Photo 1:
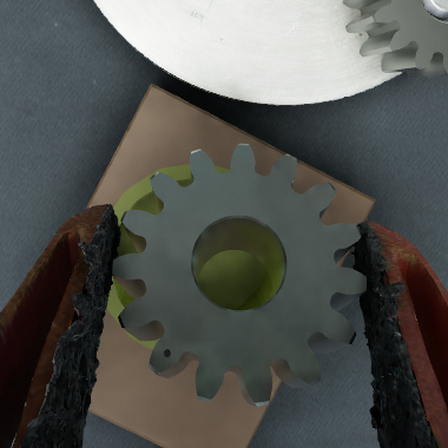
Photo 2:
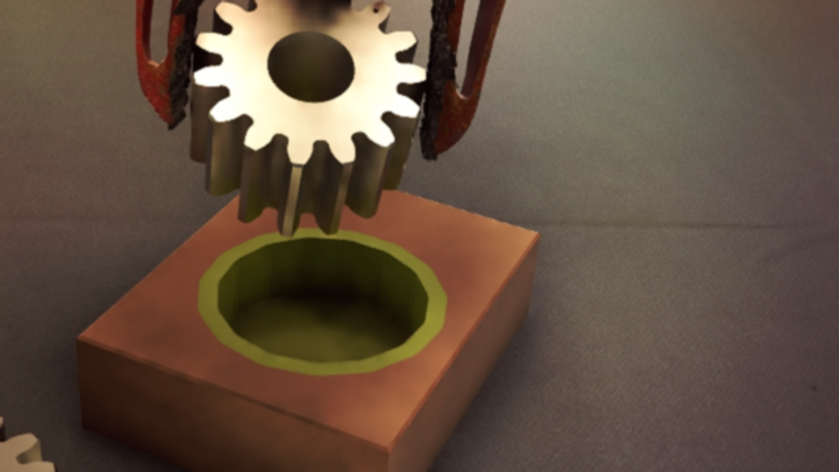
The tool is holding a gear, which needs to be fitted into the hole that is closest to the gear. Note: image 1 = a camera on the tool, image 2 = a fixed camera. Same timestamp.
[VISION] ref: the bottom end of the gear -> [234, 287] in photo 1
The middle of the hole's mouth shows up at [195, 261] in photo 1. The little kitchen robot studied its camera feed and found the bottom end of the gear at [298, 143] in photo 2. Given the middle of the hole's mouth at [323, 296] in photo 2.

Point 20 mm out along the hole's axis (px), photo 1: [197, 285]
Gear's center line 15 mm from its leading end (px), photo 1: [236, 273]
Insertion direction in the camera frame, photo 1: [-0.05, -0.02, 1.00]
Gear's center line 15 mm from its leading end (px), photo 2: [305, 99]
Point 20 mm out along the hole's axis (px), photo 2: [327, 218]
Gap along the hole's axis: 4.1 cm
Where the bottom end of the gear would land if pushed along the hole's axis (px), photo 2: [291, 312]
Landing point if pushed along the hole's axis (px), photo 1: [219, 238]

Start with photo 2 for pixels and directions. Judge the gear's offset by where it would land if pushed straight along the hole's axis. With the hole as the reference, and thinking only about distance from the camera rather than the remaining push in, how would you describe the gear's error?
Closer to the camera than the target

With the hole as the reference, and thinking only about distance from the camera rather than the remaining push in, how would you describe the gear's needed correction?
Further from the camera

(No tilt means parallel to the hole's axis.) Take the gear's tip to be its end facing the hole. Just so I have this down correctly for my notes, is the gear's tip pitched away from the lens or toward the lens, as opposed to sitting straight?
Away

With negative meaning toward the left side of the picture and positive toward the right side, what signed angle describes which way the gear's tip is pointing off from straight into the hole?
-4°

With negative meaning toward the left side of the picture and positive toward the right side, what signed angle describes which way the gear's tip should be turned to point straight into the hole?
+4°

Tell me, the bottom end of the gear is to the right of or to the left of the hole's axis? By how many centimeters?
0.7 cm left
